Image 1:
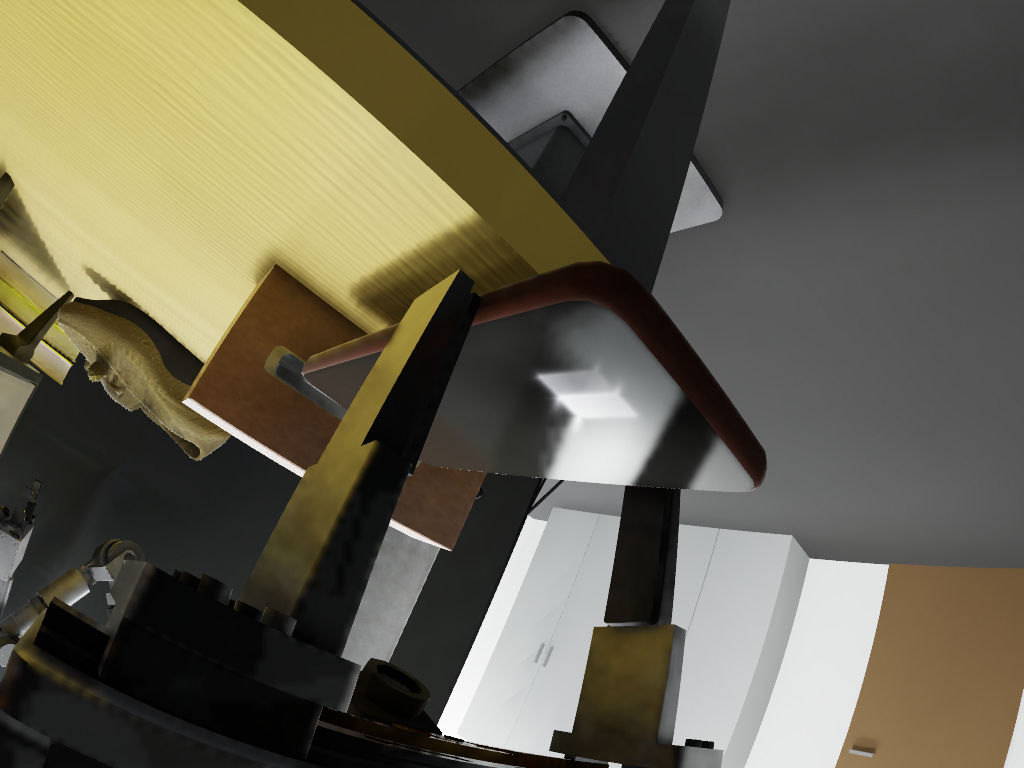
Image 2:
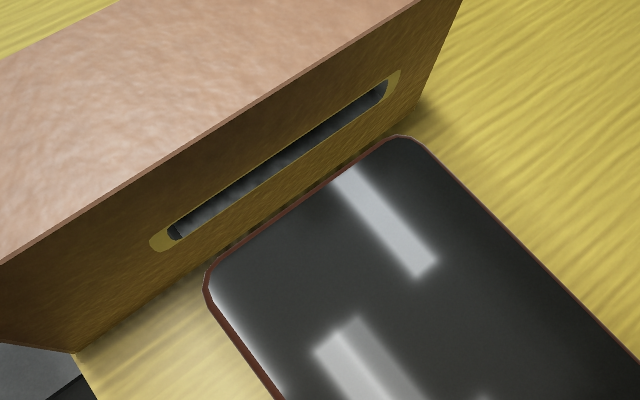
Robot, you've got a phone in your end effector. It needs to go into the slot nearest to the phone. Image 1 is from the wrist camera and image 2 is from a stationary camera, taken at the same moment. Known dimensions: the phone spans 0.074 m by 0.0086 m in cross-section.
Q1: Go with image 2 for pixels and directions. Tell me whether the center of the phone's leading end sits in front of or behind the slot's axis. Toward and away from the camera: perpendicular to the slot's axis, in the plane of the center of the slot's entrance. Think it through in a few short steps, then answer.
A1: Image 2: leading end at [304, 197], slot at [287, 156]
Image 1: leading end at [369, 415], slot at [350, 410]
Let g be the gap along the axis, d the offset away from image 2's camera, and s the offset to the right in image 2
s ≈ -3.9 mm
In image 2 it looks 11.4 mm out along the axis: 0.93 g + 0.37 d + 0.01 s = 11.4
In image 1 it looks 2.8 mm across the axis (down is positive): -0.95 d - 0.31 s = 2.8
Solving: g = 13.0 mm, d = -1.7 mm
Final answer: in front
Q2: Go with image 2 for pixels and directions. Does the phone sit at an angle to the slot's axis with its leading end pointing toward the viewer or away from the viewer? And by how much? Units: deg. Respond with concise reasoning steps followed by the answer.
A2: Leading end at [304, 197]
50 mm back along its center line: [432, 346]
If it were straight, that would be at [431, 346]
The difference has a component of 0.0 px away from the viewer
At about 0.52 px/mm, that's 0.0 / 0.52 = 0.0 mm
Its rear end leans asin(0.0 / 50) = 0° that way
Final answer: 0°
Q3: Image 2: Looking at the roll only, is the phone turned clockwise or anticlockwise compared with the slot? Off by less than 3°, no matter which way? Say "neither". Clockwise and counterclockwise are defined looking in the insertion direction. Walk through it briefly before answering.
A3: Across its leading end, its midline runs from [202, 270] to [390, 135]
Matched to the slot, that would run from [202, 271] to [391, 133]
So it's rolled about 2° clockwise
Final answer: neither
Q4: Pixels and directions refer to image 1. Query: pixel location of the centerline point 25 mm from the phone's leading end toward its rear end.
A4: [395, 414]
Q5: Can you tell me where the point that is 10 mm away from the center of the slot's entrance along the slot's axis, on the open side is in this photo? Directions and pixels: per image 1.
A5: [359, 409]
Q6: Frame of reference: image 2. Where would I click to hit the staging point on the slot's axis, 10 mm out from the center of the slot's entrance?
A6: [309, 181]
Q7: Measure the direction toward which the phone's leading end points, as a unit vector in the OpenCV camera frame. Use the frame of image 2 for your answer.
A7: [-0.64, -0.73, 0.26]
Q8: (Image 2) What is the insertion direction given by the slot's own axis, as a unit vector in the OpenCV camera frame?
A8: [-0.63, -0.73, 0.26]
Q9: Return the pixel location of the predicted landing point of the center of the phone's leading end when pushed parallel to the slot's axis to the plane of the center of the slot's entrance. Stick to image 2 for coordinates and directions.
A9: [275, 164]
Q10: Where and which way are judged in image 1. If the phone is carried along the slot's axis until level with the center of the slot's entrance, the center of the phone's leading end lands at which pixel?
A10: [357, 415]
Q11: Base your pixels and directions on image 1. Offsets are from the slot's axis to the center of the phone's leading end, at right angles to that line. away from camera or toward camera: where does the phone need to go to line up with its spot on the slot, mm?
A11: toward camera, 3.3 mm
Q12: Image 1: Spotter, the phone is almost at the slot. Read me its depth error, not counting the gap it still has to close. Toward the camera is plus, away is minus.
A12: -3.3 mm
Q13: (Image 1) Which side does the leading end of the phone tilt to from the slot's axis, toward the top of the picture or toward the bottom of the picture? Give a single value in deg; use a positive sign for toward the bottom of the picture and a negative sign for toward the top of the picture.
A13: 0
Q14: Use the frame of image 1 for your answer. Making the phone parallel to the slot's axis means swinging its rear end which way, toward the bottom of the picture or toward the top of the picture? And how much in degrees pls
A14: 0°
